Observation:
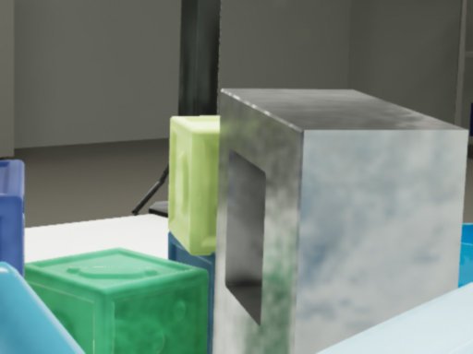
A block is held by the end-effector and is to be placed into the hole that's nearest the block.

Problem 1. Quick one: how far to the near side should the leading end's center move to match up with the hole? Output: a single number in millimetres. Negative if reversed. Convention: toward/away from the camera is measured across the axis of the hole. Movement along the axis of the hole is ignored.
-21.3
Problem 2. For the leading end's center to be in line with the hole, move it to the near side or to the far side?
far side
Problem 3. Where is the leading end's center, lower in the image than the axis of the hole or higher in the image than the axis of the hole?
lower
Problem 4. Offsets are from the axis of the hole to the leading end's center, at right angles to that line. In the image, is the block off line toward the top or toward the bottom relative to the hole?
Toward the bottom
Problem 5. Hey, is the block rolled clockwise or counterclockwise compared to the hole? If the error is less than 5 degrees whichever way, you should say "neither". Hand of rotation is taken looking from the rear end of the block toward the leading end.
neither
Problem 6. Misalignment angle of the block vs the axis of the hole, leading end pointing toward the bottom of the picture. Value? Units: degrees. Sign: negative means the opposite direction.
0.8
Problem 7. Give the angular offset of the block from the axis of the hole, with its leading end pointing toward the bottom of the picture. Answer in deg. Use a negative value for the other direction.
0.8
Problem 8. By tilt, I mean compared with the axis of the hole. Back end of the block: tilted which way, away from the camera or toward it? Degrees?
Away from the camera, 4.5°
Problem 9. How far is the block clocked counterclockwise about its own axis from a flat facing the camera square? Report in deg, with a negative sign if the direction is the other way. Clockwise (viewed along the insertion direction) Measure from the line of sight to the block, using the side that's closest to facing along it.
-17.0
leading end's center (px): [24, 254]
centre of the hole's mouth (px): [244, 233]
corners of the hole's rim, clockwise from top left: [229, 147], [266, 173], [260, 327], [224, 285]
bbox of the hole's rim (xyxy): [224, 147, 266, 327]
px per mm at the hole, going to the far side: 0.7
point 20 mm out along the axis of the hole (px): [190, 234]
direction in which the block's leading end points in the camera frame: [0.99, 0.00, 0.16]
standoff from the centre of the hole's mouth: 80.7 mm
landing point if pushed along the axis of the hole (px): [259, 249]
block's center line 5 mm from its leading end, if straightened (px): [8, 255]
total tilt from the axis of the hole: 4.6 degrees
